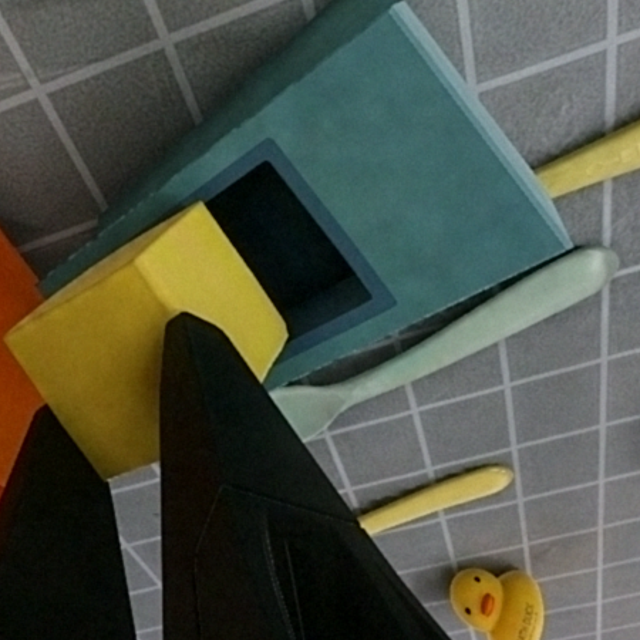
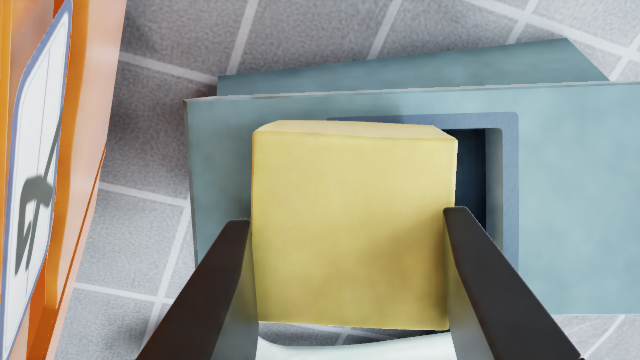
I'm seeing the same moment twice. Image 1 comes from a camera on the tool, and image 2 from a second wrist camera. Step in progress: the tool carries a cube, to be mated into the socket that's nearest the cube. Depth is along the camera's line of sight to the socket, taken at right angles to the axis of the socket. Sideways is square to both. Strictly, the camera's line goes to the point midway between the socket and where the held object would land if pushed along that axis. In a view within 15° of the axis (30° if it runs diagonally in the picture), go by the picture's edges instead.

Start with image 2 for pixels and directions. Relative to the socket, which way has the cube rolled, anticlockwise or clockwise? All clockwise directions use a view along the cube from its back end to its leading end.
clockwise

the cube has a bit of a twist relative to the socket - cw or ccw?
cw

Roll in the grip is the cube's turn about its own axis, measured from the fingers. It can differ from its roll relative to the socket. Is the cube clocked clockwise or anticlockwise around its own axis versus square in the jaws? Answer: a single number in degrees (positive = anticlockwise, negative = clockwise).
-6.1

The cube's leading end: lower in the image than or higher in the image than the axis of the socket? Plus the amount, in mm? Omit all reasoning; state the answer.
higher, 3 mm

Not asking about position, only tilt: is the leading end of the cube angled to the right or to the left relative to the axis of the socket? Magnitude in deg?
left, 0.8°

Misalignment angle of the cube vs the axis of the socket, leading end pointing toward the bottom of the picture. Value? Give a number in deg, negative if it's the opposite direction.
-0.8

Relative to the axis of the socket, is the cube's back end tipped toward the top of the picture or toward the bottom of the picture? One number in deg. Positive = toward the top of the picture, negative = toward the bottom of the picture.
-0.8
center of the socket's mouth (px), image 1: (253, 269)
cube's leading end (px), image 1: (185, 297)
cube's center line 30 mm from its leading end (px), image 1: (127, 371)
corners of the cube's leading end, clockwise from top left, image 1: (88, 266), (202, 197), (292, 331), (169, 384)
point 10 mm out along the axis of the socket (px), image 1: (239, 289)
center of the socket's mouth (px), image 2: (422, 207)
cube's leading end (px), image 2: (352, 197)
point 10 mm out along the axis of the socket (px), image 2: (426, 217)
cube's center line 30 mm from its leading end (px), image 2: (350, 231)
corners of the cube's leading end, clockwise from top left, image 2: (276, 118), (436, 124), (426, 274), (273, 266)
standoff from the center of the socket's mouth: 4 mm
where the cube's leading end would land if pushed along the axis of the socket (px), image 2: (353, 194)
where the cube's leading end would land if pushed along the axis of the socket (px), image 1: (191, 289)
